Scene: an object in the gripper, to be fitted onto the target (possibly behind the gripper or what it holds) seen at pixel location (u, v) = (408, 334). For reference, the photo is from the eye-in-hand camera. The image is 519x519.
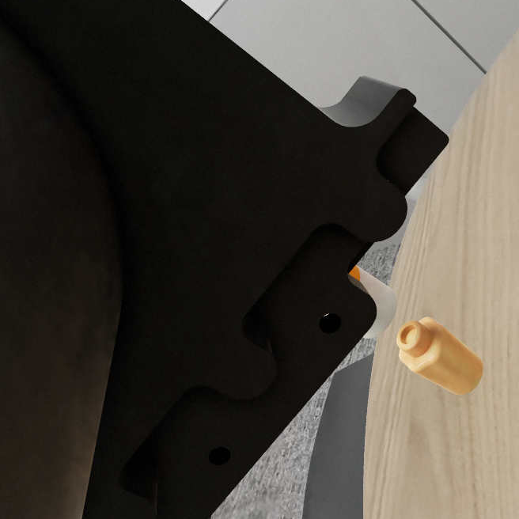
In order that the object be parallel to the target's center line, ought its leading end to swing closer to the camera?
Yes
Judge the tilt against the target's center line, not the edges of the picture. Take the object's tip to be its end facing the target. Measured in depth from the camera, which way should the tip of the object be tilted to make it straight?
Toward the camera
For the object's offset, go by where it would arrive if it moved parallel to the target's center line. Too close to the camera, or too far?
Too close.
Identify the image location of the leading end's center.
(375, 312)
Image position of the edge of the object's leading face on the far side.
(361, 302)
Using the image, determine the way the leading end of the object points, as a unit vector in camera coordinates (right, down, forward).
[0.75, 0.52, 0.40]
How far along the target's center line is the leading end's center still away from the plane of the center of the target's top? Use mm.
18.2 mm
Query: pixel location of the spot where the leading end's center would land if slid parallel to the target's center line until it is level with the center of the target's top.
(415, 339)
